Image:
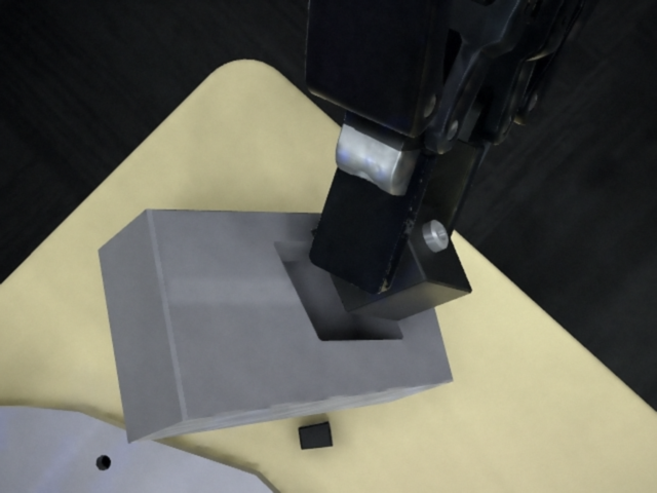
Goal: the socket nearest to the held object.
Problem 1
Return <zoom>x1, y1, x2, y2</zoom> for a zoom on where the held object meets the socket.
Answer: <zoom>220, 180, 530, 490</zoom>
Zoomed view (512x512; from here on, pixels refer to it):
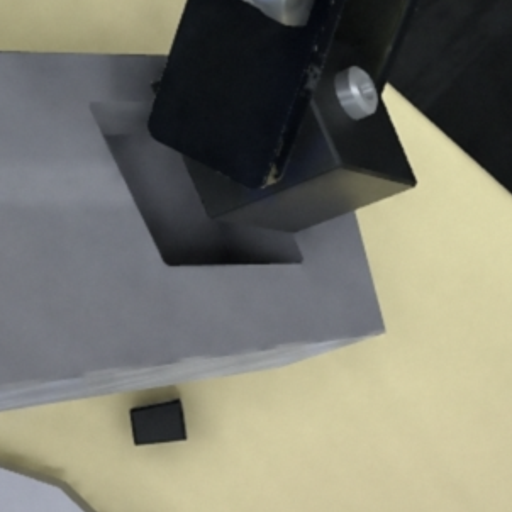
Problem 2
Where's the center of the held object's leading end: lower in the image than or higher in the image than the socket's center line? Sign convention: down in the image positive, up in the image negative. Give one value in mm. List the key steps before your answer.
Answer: Leading end at [222, 161], socket at [199, 185]
Gap along the axis ≈ 6.4 mm
Pushed straight in, it lands at [199, 173]
Its miss has a component of 10.8 px up in the image
Scale that way ≈ 6.03 px/mm
Offset = 10.8 / 6.03 = 1.8 mm
Answer: -1.8
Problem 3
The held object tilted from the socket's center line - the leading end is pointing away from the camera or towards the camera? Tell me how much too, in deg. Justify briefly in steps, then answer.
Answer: Leading end at [222, 161]
20 mm back along its center line: [325, 117]
If it were straight, that would be at [302, 120]
The difference has a component of 25.9 px away from the camera
At about 4.41 px/mm, that's 25.9 / 4.41 = 5.9 mm
Its rear end leans asin(5.9 / 20) = 17° that way, so its leading end points towards the camera
Answer: Towards, 17°
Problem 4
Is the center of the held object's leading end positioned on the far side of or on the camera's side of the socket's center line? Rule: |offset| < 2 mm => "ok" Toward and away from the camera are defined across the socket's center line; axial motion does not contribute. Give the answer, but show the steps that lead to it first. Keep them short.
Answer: Leading end at [222, 161], socket at [199, 185]
Gap along the axis ≈ 6.4 mm
Pushed straight in, it lands at [199, 173]
Its miss has a component of 5.3 px away from the camera
Scale that way ≈ 4.47 px/mm
Offset = 5.3 / 4.47 = 1.2 mm
Answer: ok
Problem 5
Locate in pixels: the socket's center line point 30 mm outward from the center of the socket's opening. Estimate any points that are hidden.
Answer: [318, 125]
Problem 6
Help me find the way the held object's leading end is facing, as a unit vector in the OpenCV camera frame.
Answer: [-0.79, 0.36, 0.51]
